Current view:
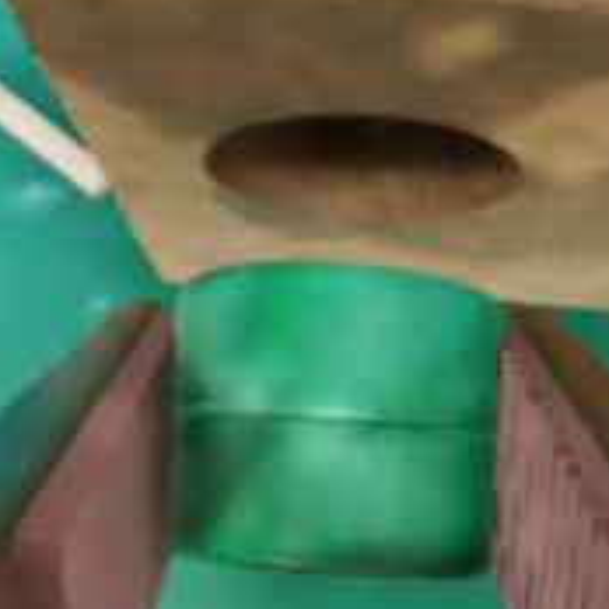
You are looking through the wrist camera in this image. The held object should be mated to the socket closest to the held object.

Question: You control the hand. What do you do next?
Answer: Shift the held object 1.5 mm to the right and 5.6 mm away from the viewer. Then push it straight in.
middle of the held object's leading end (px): (342, 294)
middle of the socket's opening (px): (363, 172)
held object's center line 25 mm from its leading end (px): (324, 552)
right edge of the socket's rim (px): (523, 183)
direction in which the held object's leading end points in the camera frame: [0.07, -1.00, -0.01]
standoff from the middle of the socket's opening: 14.5 mm
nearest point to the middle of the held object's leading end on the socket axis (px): (356, 306)
